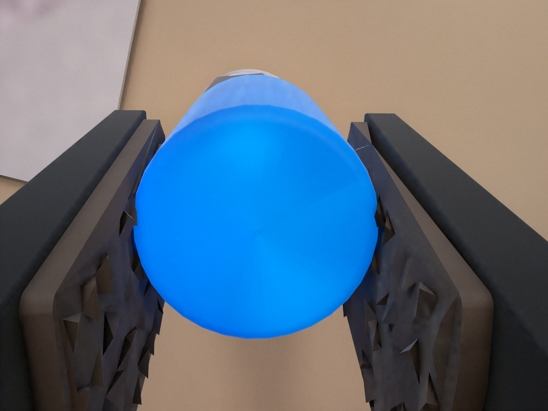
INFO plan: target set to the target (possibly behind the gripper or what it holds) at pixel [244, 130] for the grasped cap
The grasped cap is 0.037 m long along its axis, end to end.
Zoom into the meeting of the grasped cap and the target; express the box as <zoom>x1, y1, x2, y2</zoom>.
<zoom>140, 20, 390, 270</zoom>
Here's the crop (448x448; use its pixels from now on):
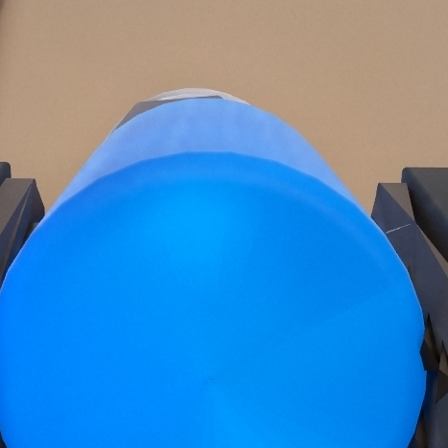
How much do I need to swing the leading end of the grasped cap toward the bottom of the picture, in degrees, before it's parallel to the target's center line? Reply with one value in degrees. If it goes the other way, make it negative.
+8.7
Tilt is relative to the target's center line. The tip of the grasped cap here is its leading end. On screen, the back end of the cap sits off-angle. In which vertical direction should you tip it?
Up
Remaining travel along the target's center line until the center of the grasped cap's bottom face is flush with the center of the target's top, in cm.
Can't tell exactly from nearly end-on: roughly 0.00 to 0.80 cm. A side view would help.
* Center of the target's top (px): [187, 198]
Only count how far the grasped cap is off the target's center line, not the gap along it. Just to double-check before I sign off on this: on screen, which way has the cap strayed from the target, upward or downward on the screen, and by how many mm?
Downward, 3.4 mm
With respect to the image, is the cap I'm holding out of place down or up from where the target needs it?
down
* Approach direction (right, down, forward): [-0.02, -0.14, 0.99]
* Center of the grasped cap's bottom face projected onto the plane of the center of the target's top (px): [206, 236]
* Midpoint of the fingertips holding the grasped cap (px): [205, 335]
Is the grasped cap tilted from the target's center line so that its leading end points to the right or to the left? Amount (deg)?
Left, 0.7°
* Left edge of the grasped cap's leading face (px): [66, 239]
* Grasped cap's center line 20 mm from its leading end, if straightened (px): [203, 253]
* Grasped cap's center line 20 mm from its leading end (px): [207, 297]
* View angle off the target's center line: 1.8°
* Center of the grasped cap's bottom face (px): [206, 238]
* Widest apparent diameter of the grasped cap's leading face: 278 px
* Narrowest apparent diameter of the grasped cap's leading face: 270 px
